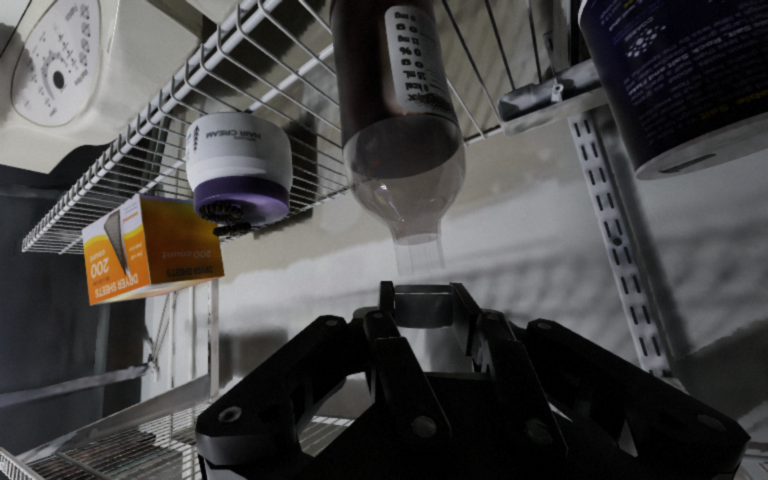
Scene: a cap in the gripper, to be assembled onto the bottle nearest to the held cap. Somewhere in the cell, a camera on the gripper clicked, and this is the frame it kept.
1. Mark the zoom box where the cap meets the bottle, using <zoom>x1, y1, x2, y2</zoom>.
<zoom>380, 250, 480, 350</zoom>
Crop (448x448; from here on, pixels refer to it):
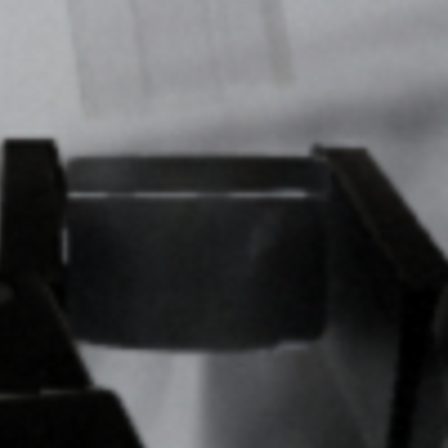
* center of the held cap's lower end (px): (195, 159)
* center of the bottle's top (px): (188, 102)
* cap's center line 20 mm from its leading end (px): (198, 334)
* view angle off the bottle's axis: 85°
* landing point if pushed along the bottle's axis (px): (186, 102)
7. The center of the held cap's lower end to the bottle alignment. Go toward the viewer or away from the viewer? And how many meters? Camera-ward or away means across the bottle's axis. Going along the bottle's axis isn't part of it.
Hard to tell from this view: somewhere between 0.004 m toward and 0.021 m away. I'd look again from closer, or from another side.
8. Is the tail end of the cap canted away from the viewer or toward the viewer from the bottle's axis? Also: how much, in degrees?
0°
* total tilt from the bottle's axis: 8°
